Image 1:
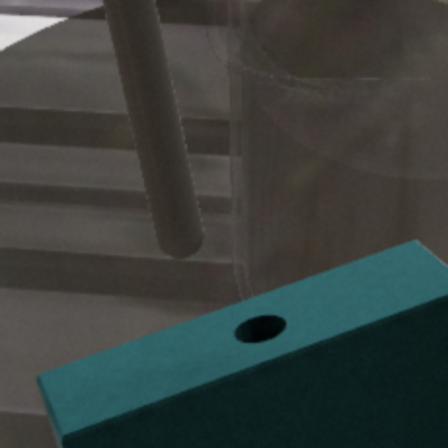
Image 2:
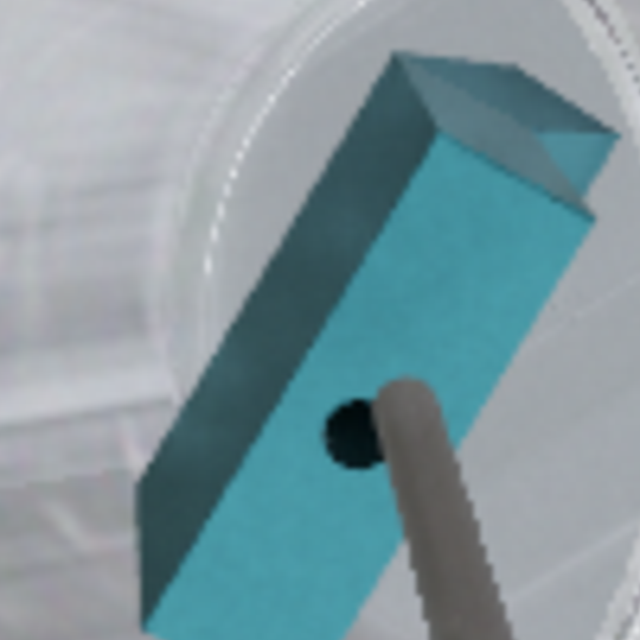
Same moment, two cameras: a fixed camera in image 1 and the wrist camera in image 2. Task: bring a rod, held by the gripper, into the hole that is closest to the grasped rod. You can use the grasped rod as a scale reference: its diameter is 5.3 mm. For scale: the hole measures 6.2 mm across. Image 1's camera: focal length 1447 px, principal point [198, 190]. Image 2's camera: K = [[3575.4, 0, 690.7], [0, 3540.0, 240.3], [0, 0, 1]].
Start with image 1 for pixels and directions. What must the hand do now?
Swing the rod's rear end 2° left and 2° towards the camera, pivoting on its leading end. Move the rod 6.2 mm right and 1.8 mm away from the camera. Then push it straight in.
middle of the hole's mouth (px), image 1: [260, 328]
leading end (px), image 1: [184, 256]
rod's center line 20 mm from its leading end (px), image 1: [148, 87]
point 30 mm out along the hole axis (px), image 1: [200, 90]
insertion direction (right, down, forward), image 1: [0.23, 0.89, 0.39]
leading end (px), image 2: [403, 400]
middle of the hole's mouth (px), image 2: [359, 434]
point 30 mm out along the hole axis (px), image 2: [386, 528]
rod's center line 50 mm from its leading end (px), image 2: [463, 610]
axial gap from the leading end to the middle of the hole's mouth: 12.2 mm
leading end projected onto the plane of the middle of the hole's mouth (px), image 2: [391, 367]
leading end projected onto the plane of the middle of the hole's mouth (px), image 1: [210, 349]
